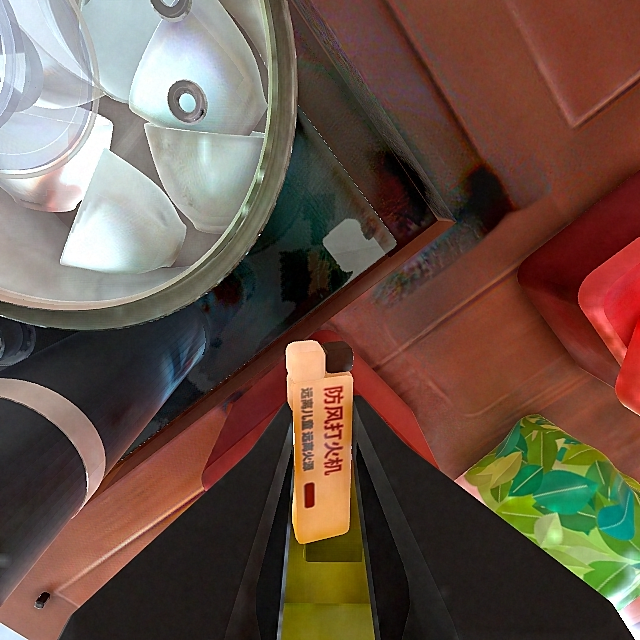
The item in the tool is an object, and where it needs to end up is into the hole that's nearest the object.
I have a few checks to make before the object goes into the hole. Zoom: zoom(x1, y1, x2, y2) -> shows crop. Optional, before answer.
zoom(170, 350, 410, 590)
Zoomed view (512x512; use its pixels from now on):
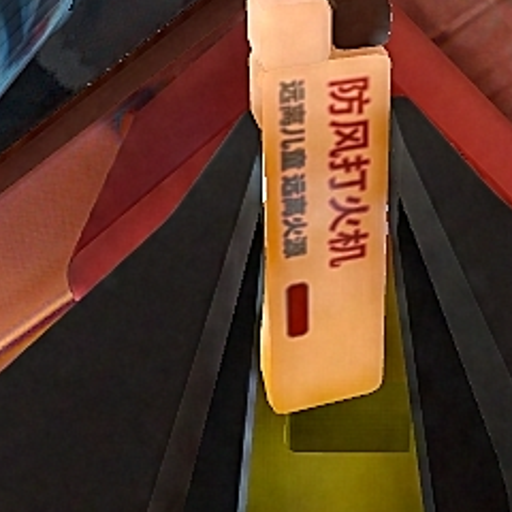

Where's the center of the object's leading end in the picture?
[321, 382]

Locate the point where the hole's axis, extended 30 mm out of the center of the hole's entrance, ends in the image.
[358, 267]

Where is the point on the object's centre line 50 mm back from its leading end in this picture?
[319, 126]

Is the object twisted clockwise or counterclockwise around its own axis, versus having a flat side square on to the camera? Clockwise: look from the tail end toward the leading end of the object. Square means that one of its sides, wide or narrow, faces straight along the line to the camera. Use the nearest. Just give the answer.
Counterclockwise

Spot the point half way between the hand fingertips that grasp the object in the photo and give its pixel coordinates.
[326, 135]

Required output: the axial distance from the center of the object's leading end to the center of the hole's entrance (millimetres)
1.2 mm

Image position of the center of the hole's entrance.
[353, 415]

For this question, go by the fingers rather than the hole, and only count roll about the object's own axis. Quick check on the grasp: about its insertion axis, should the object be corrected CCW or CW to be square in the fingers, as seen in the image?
CW

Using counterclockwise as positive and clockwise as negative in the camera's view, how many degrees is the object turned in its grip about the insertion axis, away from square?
+14°

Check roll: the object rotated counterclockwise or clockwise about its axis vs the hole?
Counterclockwise

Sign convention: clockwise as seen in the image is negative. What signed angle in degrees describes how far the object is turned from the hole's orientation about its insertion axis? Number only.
15

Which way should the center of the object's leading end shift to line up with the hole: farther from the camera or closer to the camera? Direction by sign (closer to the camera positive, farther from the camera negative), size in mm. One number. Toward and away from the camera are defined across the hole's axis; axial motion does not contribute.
+4.8

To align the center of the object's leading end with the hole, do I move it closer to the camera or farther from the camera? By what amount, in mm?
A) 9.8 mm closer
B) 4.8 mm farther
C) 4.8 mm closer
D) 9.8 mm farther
C

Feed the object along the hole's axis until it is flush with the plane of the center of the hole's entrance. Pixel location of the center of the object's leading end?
[321, 387]

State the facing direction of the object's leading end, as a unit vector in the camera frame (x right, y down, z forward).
[0.01, 0.95, 0.30]

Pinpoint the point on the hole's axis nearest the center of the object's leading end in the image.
[353, 410]

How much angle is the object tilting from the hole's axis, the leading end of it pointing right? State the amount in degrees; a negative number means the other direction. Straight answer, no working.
+1
